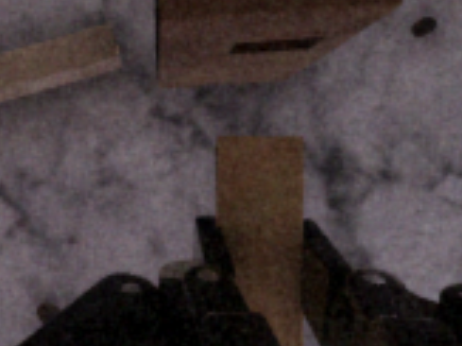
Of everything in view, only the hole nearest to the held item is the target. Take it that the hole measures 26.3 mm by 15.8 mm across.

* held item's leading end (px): (258, 137)
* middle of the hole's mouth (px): (274, 46)
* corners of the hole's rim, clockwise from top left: (235, 43), (325, 37), (309, 49), (227, 54)
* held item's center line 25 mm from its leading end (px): (257, 218)
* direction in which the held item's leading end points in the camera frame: [0.02, -1.00, 0.04]
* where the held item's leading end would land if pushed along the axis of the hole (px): (252, 48)
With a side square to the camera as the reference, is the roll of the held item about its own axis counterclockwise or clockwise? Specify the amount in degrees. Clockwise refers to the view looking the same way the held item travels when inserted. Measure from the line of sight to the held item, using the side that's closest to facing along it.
3° clockwise
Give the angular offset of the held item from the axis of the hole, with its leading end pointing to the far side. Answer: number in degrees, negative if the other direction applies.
0
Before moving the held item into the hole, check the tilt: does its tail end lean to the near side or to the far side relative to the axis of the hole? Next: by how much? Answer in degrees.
0°
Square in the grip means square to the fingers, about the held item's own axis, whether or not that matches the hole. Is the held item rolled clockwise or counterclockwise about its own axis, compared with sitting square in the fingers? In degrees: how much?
10° counterclockwise
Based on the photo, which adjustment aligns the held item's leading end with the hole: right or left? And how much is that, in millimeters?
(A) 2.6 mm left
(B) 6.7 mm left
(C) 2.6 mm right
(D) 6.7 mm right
D
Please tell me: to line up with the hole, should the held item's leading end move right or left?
right
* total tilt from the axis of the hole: 4°
